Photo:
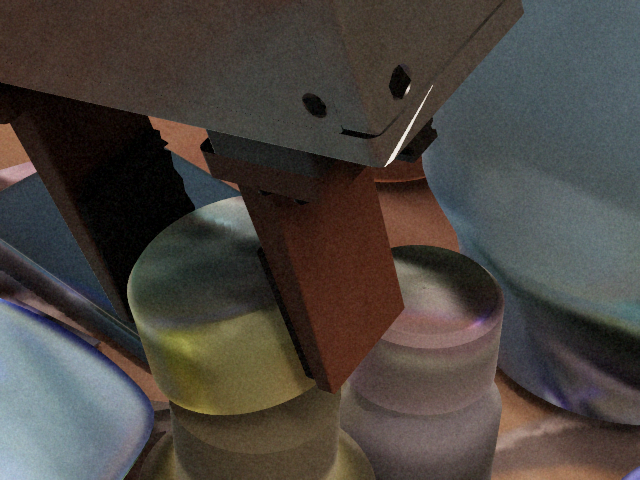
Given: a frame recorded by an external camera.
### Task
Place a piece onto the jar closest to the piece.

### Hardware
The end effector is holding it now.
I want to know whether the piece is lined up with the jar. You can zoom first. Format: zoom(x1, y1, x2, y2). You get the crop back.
zoom(110, 110, 440, 440)
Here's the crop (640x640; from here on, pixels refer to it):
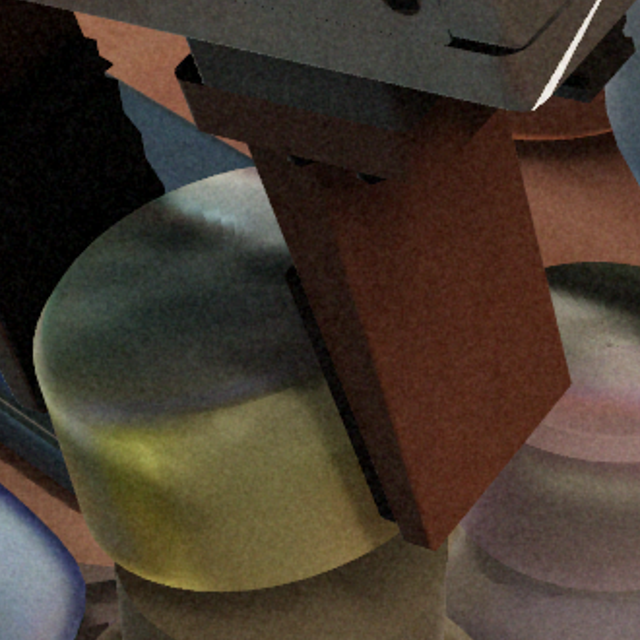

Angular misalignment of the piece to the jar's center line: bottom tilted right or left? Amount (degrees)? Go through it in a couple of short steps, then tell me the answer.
Bottom at (280, 439)
20 mm back along its center line: (235, 302)
If it were straight, that would be at (278, 302)
The difference has a component of 43.0 px left
At about 9.18 px/mm, that's 43.0 / 9.18 = 4.7 mm
Its top leans asin(4.7 / 20) = 14° that way, so its bottom points right
Final answer: Right, 14 deg

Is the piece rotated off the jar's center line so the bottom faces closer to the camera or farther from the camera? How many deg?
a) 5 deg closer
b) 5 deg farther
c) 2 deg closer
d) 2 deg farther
c

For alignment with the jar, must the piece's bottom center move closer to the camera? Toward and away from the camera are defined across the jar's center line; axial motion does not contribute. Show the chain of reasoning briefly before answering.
Bottom at (280, 439), jar at (282, 542)
Gap along the axis ≈ 7.8 mm
Pushed straight on, it lands at (281, 490)
Its miss has a component of 51.3 px farther from the camera
Scale that way ≈ 6.04 px/mm
Offset = 51.3 / 6.04 = 8.5 mm
Final answer: Yes

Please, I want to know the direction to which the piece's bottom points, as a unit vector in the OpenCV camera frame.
[0.22, 0.79, 0.58]

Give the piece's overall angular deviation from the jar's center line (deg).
14 deg
